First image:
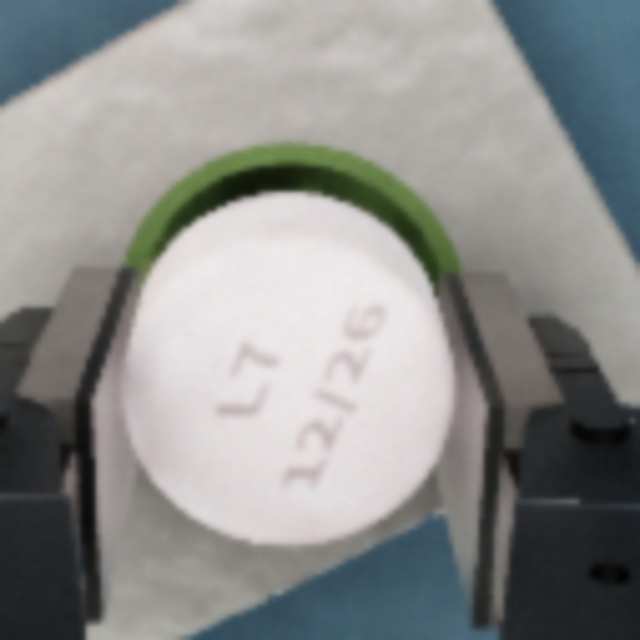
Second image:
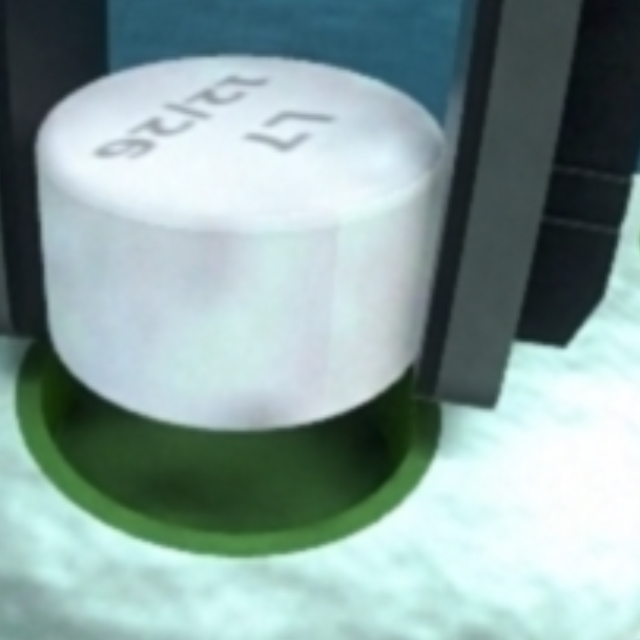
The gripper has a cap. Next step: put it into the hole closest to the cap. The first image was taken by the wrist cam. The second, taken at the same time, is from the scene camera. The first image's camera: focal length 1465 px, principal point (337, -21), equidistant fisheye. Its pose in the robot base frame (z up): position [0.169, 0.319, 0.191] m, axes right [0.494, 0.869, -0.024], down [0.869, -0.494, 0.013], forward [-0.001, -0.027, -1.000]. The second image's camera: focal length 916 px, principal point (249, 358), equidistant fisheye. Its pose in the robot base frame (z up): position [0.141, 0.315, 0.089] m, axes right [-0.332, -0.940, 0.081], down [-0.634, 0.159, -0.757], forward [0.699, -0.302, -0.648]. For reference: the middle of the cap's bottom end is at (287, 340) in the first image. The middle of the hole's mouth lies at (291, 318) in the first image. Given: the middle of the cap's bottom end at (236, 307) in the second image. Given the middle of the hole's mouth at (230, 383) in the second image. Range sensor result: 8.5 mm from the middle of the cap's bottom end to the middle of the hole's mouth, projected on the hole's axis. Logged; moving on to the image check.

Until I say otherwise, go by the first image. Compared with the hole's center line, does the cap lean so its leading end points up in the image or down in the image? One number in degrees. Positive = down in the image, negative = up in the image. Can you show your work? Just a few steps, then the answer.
Leading end at (287, 340)
10 mm back along its center line: (289, 371)
If it were straight, that would be at (282, 366)
The difference has a component of 4.8 px down in the image
At about 9.67 px/mm, that's 4.8 / 9.67 = 0.5 mm
Its tail end leans asin(0.5 / 10) = 3° that way, so its leading end points up in the image
Answer: -3
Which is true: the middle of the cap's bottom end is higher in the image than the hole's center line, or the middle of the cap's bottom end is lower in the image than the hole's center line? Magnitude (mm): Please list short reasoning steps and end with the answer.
Leading end at (287, 340), hole at (291, 318)
Gap along the axis ≈ 8.5 mm
Pushed straight in, it lands at (292, 321)
Its miss has a component of 3.2 px down in the image
Scale that way ≈ 8.7 px/mm
Offset = 3.2 / 8.7 = 0.4 mm
Answer: Lower, 0.4 mm
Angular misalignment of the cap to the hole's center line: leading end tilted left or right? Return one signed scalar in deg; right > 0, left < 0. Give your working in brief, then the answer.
Leading end at (287, 340)
10 mm back along its center line: (289, 371)
If it were straight, that would be at (282, 366)
The difference has a component of 7.1 px right
At about 10.16 px/mm, that's 7.1 / 10.16 = 0.7 mm
Its tail end leans asin(0.7 / 10) = 4° that way, so its leading end points left
Answer: -4
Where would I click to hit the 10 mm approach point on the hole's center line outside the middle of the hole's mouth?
(285, 341)
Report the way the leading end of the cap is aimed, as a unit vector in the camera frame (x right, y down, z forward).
[-0.05, -0.06, 1.00]
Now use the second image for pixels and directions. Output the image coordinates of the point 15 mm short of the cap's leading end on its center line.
(239, 145)
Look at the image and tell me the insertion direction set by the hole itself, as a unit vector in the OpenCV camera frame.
[-0.08, 0.76, 0.65]
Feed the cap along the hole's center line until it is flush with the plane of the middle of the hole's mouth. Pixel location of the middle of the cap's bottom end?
(230, 380)
